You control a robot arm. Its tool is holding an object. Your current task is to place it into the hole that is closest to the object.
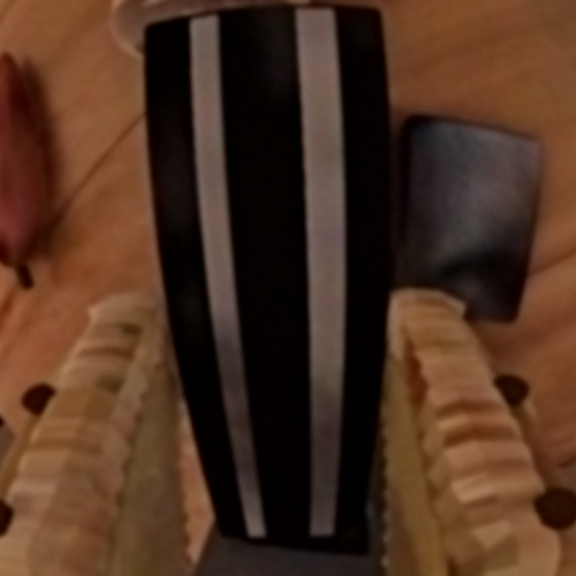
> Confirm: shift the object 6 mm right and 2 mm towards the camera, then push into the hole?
Not yet. Swing the object's rear end 4 deg towards the camera, pivoting on its leading end. Twist it 11 deg clockwise, as seen from its rear end. Then make that move, and push it straight in.
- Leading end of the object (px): (290, 510)
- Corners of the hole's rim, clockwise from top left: (250, 483), (373, 495), (371, 556), (231, 539)
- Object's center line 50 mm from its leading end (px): (284, 411)
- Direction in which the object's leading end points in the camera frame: [0.05, 0.88, 0.47]
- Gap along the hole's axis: 4 mm
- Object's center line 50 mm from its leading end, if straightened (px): (285, 418)
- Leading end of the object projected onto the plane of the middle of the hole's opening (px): (290, 515)
